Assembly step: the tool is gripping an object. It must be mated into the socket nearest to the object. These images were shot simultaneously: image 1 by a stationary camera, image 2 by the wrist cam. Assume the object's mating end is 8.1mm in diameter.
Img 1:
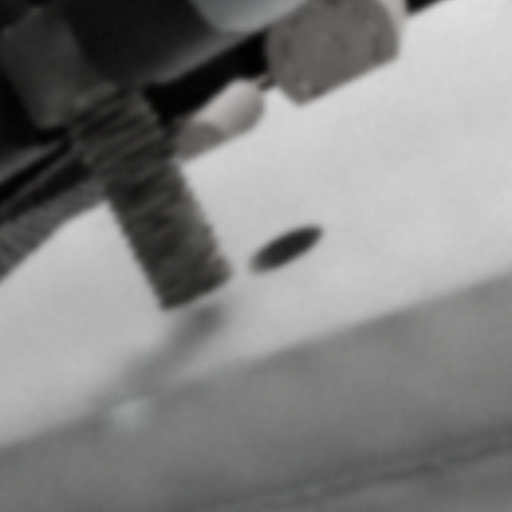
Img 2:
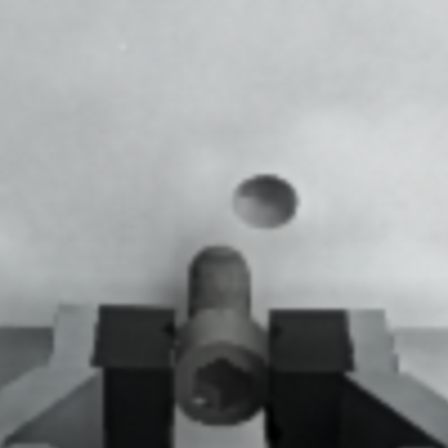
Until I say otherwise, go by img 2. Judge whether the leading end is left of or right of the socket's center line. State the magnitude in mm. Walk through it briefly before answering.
Leading end at (219, 271), socket at (264, 203)
Gap along the axis ≈ 2.4 mm
Pushed straight in, it lands at (219, 260)
Its miss has a component of 48.5 px left
Scale that way ≈ 7.32 px/mm
Offset = 48.5 / 7.32 = 6.6 mm
Answer: 6.6 mm left

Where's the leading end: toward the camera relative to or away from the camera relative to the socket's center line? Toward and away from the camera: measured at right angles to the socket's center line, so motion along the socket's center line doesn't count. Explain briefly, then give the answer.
Img 2: leading end at (219, 271), socket at (264, 203)
Img 1: leading end at (198, 291), socket at (281, 249)
Let g be the gap along the axis, d the offset away from img 2's camera, and s the offset to the right in img 2
s ≈ -6.6 mm
In img 2 it looks 8.7 mm out along the axis: 0.58 g + 0.81 d + 0.02 s = 8.7
In img 1 it looks 0.2 mm out along the axis: 0.96 g - 0.28 d - 0.08 s = 0.2
Solving: g = 2.3 mm, d = 9.2 mm
Answer: away

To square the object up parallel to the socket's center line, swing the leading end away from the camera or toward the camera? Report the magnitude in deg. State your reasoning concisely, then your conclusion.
If it were straight, the object would be seen about 38° from end-on
It's seen about 29° from end-on
Its rear end leans 38 - 29 = 9° toward the camera, so its leading end points away from the camera
Answer: 9° toward

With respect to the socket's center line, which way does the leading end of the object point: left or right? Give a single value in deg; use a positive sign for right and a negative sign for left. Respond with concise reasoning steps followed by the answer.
Leading end at (219, 271)
20 mm back along its center line: (220, 349)
If it were straight, that would be at (223, 368)
The difference has a component of 1.3 px left
At about 7.93 px/mm, that's 1.3 / 7.93 = 0.2 mm
Its rear end leans asin(0.2 / 20) = 1° that way, so its leading end points right
Answer: 1
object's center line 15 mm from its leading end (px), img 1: (125, 150)
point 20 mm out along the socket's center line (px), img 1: (187, 75)
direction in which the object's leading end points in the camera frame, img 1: [0.46, 0.88, 0.12]
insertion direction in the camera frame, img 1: [0.49, 0.83, 0.27]
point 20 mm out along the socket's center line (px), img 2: (271, 297)
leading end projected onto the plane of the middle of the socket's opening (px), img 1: (210, 312)

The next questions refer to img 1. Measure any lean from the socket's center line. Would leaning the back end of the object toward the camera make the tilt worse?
No

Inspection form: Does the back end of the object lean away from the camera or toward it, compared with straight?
The back end leans 9° away from the camera.
